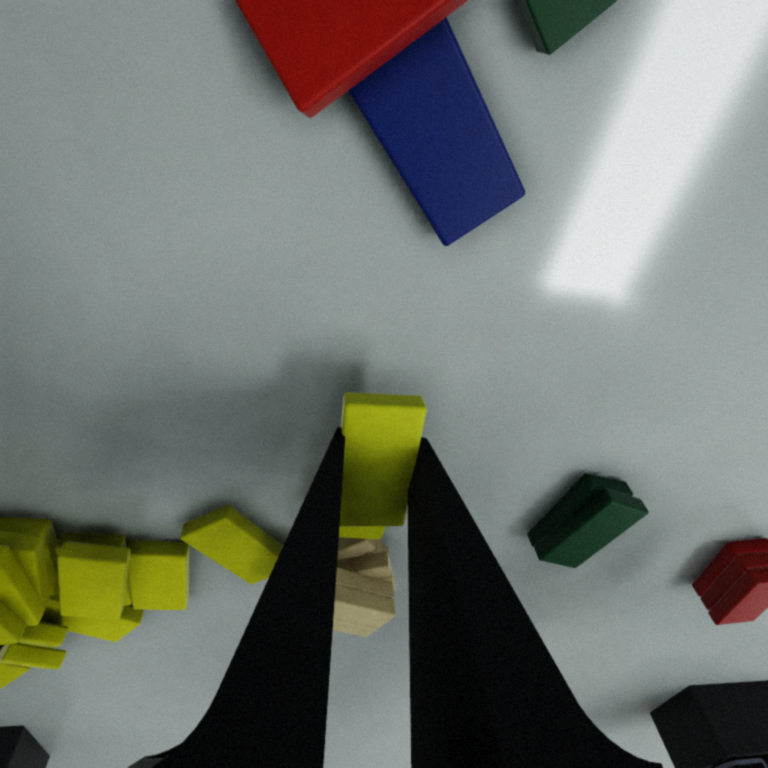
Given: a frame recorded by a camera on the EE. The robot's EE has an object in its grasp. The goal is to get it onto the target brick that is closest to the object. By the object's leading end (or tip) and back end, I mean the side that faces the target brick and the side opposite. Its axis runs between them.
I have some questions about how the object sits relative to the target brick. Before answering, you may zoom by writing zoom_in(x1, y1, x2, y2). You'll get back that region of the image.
zoom_in(200, 260, 600, 660)
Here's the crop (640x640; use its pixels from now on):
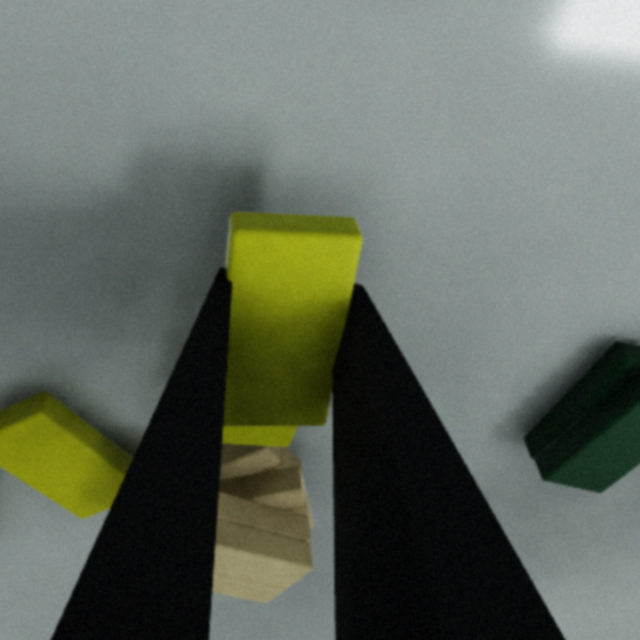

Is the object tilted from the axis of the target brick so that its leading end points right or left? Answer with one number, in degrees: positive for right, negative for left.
-2

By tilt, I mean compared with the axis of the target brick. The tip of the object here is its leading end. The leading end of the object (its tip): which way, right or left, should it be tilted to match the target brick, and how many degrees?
Right, 2°

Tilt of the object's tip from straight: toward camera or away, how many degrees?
Away, 10°

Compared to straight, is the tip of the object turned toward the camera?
No

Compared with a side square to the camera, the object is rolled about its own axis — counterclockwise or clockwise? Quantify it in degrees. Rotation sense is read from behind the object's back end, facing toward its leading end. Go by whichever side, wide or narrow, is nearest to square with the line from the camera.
clockwise, 15°

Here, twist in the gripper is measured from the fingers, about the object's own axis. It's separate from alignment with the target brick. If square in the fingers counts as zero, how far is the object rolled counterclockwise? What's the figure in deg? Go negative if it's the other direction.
6

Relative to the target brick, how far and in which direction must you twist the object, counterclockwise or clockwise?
Twist it 7° clockwise.

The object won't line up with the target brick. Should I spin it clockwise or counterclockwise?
Spin it 7° clockwise.

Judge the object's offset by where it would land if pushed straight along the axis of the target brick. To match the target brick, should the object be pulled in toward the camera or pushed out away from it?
Pushed out

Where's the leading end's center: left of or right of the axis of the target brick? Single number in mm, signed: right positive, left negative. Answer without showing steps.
4

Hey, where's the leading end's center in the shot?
(279, 313)

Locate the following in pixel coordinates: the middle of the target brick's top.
(266, 389)

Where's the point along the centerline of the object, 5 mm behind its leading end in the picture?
(282, 331)

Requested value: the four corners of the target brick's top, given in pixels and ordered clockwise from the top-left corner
(236, 315), (345, 326), (290, 449), (196, 444)

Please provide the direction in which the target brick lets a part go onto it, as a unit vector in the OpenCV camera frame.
[-0.10, -0.63, 0.77]

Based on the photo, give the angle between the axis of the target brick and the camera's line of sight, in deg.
53°

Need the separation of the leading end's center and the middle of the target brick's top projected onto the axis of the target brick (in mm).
6 mm

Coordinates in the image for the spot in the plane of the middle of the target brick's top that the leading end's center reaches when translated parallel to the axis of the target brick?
(276, 290)
